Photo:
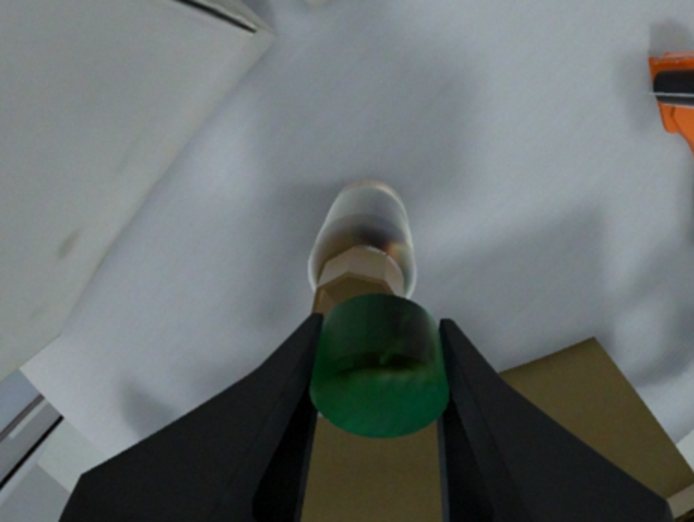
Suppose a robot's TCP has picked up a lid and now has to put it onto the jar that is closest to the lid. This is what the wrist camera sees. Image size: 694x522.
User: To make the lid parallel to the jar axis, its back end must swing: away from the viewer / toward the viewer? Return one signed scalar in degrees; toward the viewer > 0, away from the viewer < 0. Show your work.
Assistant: If it were straight, the lid would be seen about 34° from end-on
It's seen about 42° from end-on
Its back end leans 42 - 34 = 8° away from the viewer, so its leading end points toward the viewer
Answer: 8
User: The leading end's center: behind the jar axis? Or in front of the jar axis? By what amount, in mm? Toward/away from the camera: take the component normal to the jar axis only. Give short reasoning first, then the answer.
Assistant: Leading end at x=380, y=339, jar at x=356, y=315
Gap along the axis ≈ 6.6 mm
Pushed straight on, it lands at x=380, y=326
Its miss has a component of 9.3 px away from the viewer
Scale that way ≈ 2.98 px/mm
Offset = 9.3 / 2.98 = 3.1 mm
Answer: Behind, 3.1 mm
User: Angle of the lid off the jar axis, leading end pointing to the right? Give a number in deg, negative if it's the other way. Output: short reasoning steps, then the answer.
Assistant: Leading end at x=380, y=339
20 mm back along its center line: x=377, y=395
If it were straight, that would be at x=377, y=387
The difference has a component of 1.1 px to the right
At about 4.41 px/mm, that's 1.1 / 4.41 = 0.2 mm
Its back end leans asin(0.2 / 20) = 1° that way, so its leading end points to the left
Answer: -1
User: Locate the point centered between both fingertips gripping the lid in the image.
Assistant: x=381, y=332
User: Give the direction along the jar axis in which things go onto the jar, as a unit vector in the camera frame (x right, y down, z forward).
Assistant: [0.03, -0.19, 0.98]
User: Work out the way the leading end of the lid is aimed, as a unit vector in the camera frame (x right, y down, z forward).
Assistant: [0.03, -0.32, 0.95]
